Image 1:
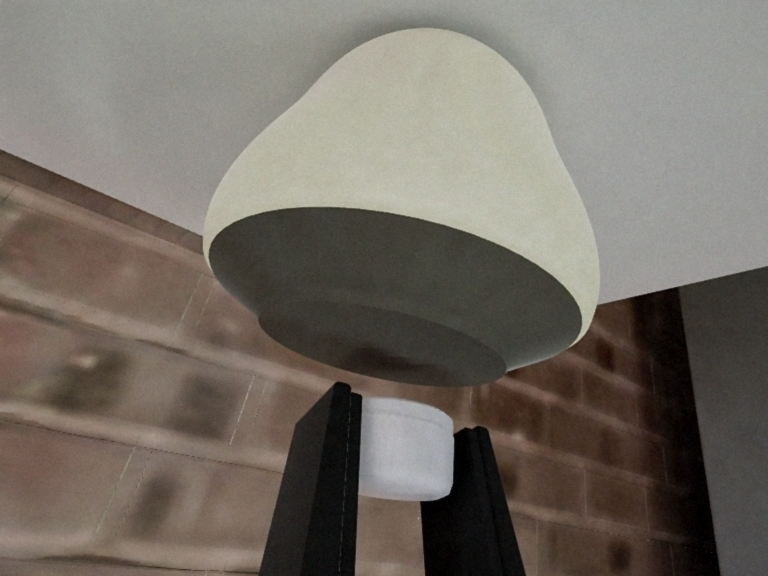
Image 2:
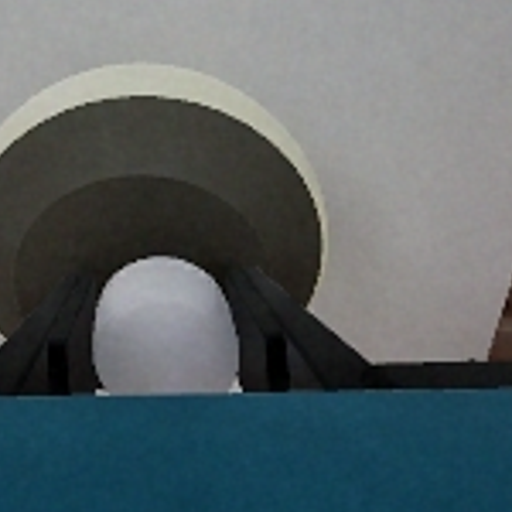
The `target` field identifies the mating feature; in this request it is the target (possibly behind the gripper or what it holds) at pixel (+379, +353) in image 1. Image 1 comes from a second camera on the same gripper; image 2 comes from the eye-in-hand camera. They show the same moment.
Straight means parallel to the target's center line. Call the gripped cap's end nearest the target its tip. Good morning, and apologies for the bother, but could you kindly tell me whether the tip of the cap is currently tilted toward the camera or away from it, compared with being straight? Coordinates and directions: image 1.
Away
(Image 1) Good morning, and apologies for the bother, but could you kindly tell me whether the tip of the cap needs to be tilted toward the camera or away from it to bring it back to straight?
Toward
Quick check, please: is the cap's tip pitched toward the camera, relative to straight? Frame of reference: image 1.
No
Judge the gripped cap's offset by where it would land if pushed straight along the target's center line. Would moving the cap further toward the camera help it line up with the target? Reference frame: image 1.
No
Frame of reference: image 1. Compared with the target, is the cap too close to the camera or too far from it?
Too close
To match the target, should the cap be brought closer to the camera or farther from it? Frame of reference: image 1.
Farther
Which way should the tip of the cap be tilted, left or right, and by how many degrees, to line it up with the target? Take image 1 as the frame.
Right, 5 degrees
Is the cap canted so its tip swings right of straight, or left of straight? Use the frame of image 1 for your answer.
Left
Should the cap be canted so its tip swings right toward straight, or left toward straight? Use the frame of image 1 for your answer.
Right
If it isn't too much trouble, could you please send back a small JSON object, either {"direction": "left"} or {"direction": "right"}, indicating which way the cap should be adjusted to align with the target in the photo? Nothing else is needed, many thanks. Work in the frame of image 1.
{"direction": "left"}
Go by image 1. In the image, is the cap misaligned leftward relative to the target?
No
